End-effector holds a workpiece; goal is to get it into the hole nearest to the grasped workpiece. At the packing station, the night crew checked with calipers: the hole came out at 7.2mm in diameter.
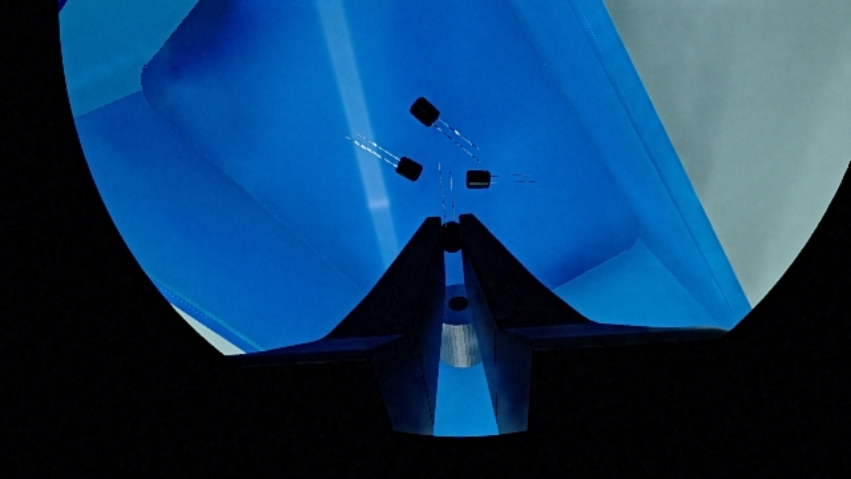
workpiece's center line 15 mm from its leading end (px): (448, 206)
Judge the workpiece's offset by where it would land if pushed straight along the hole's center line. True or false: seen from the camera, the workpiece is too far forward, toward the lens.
True
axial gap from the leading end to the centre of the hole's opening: 25.3 mm
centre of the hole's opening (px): (458, 303)
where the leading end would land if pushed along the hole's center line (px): (459, 307)
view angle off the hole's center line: 48°
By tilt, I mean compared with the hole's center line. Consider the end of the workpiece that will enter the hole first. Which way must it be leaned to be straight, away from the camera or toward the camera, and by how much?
Toward the camera, 4°
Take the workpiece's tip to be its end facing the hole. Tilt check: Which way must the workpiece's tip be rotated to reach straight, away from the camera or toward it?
The tip must be rotated 4° toward the camera.
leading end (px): (452, 247)
